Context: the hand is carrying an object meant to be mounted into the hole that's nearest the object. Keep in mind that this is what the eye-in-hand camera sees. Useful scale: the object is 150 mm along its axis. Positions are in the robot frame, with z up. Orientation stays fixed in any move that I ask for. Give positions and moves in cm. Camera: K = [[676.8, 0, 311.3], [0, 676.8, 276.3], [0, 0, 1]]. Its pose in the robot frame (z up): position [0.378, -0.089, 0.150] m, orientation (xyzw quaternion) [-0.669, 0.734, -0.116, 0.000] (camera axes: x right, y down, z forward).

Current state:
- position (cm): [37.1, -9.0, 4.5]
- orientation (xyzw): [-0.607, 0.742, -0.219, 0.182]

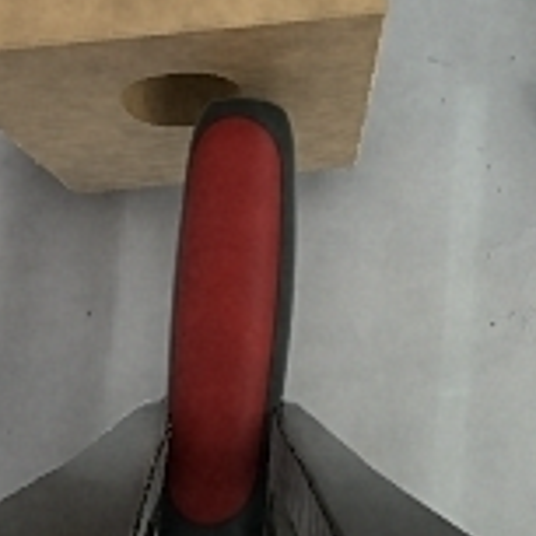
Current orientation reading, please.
[-0.607, 0.742, -0.219, 0.182]
